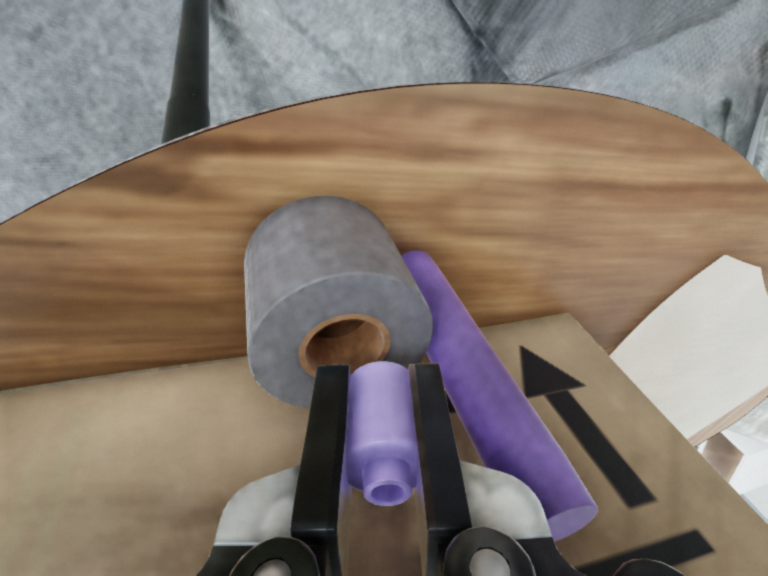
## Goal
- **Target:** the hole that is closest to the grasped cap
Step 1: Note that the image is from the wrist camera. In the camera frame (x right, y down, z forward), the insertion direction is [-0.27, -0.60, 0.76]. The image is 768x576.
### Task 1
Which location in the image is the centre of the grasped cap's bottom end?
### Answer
(381, 384)
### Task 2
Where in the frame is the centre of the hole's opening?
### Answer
(345, 349)
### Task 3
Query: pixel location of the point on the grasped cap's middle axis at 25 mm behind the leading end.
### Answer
(385, 489)
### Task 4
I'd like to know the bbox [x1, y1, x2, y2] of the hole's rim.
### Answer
[305, 319, 384, 377]
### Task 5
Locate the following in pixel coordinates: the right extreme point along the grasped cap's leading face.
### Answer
(416, 379)
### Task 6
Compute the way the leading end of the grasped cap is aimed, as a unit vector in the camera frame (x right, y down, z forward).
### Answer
[-0.03, -0.58, 0.81]
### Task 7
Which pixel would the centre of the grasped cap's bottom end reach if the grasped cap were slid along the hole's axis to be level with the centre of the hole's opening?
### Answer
(365, 336)
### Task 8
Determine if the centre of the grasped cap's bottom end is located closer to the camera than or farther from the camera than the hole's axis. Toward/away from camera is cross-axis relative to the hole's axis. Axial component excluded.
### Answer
Closer
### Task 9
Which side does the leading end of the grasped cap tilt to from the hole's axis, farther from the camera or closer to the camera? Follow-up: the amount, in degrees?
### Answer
Farther, 5.0°
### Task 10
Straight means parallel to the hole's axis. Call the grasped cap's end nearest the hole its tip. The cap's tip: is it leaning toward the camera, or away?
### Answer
away
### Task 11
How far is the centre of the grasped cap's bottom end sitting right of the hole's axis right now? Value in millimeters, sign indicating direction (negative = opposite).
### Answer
+5.8
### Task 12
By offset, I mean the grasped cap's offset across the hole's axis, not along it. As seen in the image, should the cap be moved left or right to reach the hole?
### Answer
Left
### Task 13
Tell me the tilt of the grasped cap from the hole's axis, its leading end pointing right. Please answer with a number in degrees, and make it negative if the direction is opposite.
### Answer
+13.0
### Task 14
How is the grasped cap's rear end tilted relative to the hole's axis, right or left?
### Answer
Left
